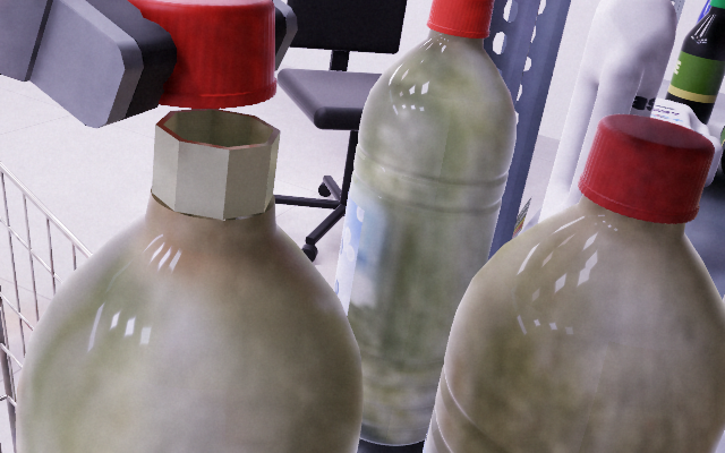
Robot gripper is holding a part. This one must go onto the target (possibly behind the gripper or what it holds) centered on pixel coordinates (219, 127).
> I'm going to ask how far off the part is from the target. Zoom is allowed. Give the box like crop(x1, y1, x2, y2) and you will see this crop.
crop(80, 0, 340, 260)
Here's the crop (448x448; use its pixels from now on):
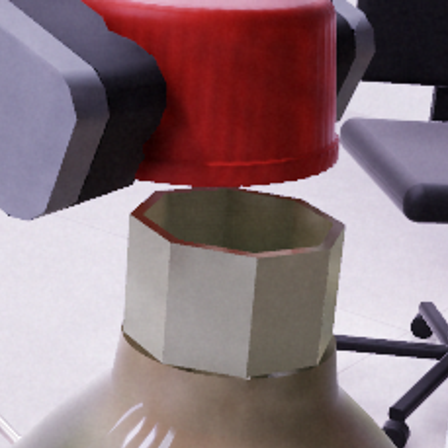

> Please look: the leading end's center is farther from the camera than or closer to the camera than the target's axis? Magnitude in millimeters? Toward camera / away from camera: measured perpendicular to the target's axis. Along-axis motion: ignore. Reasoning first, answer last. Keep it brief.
Leading end at [208, 153], target at [239, 219]
Gap along the axis ≈ 6.1 mm
Pushed straight on, it lands at [205, 201]
Its miss has a component of 14.0 px farther from the camera
Scale that way ≈ 2.66 px/mm
Offset = 14.0 / 2.66 = 5.3 mm
Answer: 5.3 mm farther

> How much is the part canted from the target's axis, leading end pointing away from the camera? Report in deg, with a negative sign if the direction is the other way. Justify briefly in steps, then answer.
If it were straight, the part would be seen about 74° from end-on
It's seen about 76° from end-on
Its upper end leans 76 - 74 = 2° farther from the camera, so its leading end points closer to the camera
Answer: -2

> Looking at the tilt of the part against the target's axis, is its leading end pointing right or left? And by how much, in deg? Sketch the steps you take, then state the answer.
Leading end at [208, 153]
10 mm back along its center line: [208, 69]
If it were straight, that would be at [214, 70]
The difference has a component of 6.3 px left
At about 8.79 px/mm, that's 6.3 / 8.79 = 0.7 mm
Its upper end leans asin(0.7 / 10) = 4° that way, so its leading end points right
Answer: 4° right

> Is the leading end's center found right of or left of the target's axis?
Left

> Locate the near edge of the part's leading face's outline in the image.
[203, 188]

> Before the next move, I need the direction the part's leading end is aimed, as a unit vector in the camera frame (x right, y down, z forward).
[-0.07, 0.92, 0.39]

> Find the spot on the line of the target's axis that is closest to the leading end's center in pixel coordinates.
[243, 169]
